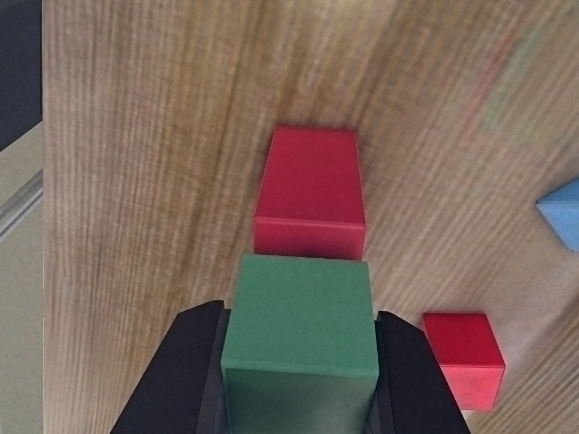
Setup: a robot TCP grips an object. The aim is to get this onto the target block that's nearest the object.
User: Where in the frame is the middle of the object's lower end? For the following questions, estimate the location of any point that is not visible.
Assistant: (302, 297)
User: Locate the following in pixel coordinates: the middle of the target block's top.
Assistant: (306, 266)
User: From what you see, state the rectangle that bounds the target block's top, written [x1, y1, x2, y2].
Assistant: [252, 218, 367, 309]
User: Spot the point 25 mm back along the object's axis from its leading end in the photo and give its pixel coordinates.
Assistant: (297, 388)
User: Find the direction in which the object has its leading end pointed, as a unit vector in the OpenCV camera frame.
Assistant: [0.06, -0.62, 0.78]
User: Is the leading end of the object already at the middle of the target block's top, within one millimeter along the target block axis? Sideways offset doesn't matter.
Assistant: No
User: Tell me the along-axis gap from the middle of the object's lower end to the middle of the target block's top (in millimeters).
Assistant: 11.1 mm
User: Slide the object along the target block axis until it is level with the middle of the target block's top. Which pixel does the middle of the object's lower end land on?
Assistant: (304, 268)
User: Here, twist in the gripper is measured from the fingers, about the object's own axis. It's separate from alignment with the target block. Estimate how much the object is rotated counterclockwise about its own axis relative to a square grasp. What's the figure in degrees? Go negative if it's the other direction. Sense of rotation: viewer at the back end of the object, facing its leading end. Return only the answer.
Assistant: 1
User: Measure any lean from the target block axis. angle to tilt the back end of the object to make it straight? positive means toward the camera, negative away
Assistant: +5°
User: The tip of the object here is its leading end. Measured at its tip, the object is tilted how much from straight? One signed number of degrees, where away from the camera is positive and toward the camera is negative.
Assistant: -5°
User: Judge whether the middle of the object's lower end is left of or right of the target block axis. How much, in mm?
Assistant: Left, 0.6 mm
